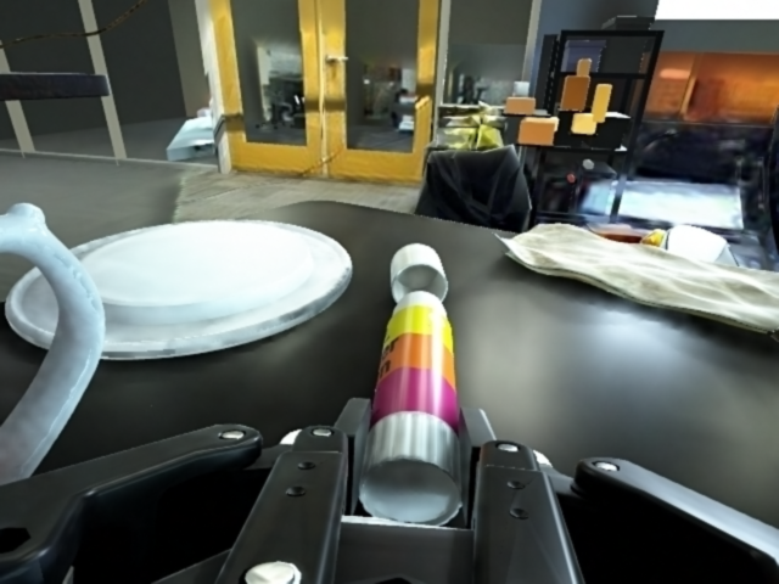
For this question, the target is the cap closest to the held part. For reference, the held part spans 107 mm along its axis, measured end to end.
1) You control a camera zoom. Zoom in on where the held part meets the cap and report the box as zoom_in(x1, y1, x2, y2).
zoom_in(310, 220, 550, 460)
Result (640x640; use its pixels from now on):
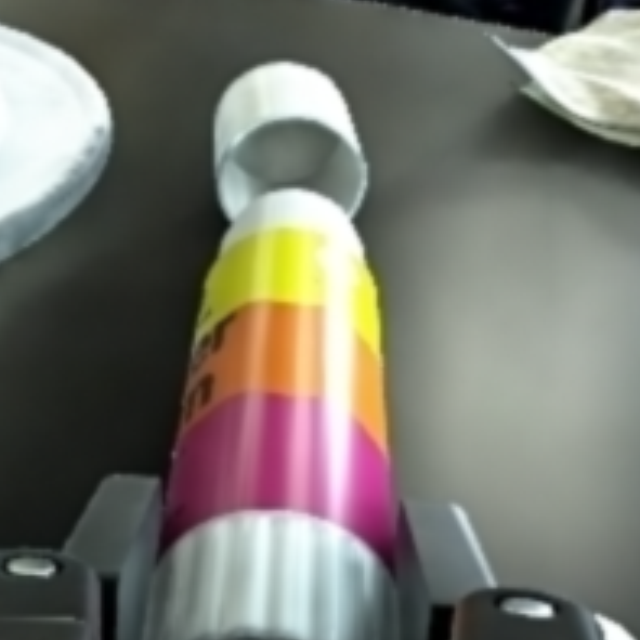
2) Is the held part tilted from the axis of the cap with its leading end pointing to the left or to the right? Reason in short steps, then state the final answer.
Leading end at (292, 246)
50 mm back along its center line: (283, 409)
If it were straight, that would be at (319, 410)
The difference has a component of 35.4 px to the left
At about 6.81 px/mm, that's 35.4 / 6.81 = 5.2 mm
Its tail end leans asin(5.2 / 50) = 6° that way, so its leading end points to the right
Final answer: Right
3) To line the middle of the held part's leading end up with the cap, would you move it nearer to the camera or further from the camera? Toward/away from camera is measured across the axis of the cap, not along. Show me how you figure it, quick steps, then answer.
Leading end at (292, 246), cap at (291, 181)
Gap along the axis ≈ 24.0 mm
Pushed straight in, it lands at (282, 189)
Its miss has a component of 5.7 px further from the camera
Scale that way ≈ 4.43 px/mm
Offset = 5.7 / 4.43 = 1.3 mm
Final answer: Nearer
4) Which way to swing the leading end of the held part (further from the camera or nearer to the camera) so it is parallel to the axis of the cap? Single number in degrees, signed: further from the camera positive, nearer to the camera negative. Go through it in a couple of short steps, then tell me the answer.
Leading end at (292, 246)
50 mm back along its center line: (283, 409)
If it were straight, that would be at (319, 410)
The difference has a component of 6.0 px nearer to the camera
At about 5.54 px/mm, that's 6.0 / 5.54 = 1.1 mm
Its tail end leans asin(1.1 / 50) = 1° that way, so its leading end points further from the camera
Final answer: -1
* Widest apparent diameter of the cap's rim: 140 px
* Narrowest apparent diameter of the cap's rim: 124 px
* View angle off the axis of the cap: 26°
